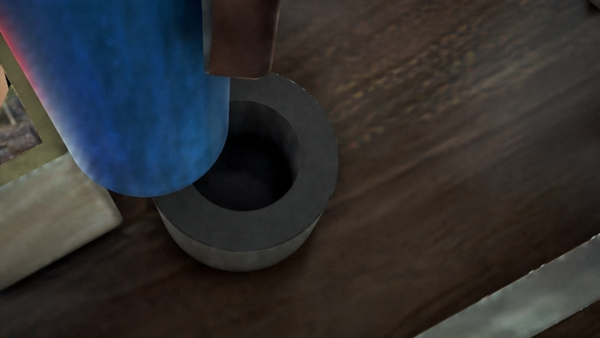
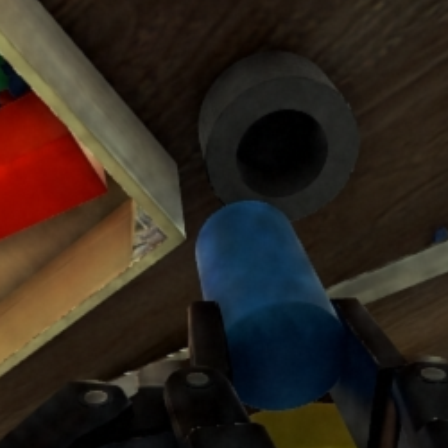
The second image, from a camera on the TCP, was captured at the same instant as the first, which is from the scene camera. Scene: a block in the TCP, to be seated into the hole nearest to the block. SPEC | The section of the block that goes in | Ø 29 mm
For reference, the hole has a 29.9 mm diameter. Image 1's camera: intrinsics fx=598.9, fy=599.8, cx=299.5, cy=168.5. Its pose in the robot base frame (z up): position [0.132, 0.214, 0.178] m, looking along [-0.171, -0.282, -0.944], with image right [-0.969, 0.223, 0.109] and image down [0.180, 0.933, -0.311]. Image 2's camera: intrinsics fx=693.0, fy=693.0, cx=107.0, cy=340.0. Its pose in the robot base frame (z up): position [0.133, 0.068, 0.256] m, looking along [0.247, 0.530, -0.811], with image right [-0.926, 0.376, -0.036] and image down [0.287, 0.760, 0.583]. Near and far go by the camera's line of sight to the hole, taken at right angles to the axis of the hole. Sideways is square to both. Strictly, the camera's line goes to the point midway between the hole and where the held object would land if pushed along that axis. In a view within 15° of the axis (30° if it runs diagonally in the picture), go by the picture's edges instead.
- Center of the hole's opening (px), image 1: [243, 154]
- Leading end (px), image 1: [148, 123]
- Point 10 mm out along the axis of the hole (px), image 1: [244, 140]
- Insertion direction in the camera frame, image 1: [-0.11, 0.31, 0.94]
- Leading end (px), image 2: [244, 246]
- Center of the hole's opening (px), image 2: [281, 155]
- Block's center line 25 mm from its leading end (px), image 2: [257, 286]
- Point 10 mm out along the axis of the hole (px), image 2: [286, 166]
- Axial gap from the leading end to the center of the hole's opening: 41.6 mm
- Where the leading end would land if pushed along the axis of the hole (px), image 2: [229, 189]
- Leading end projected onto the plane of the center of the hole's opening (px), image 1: [170, 187]
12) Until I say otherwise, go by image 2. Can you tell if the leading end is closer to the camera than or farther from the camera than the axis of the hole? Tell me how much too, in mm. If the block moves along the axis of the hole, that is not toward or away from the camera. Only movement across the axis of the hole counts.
4.4 mm farther
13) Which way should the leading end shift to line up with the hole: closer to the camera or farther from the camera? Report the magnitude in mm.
4.4 mm closer
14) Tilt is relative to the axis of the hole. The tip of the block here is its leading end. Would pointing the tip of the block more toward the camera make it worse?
No
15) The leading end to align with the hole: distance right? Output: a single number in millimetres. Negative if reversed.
19.6
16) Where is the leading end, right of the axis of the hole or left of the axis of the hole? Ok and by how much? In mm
19.6 mm left
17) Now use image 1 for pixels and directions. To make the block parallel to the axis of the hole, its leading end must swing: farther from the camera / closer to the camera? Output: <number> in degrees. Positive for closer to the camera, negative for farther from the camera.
-4
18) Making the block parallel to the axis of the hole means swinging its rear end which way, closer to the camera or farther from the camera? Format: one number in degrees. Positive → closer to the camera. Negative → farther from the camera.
4
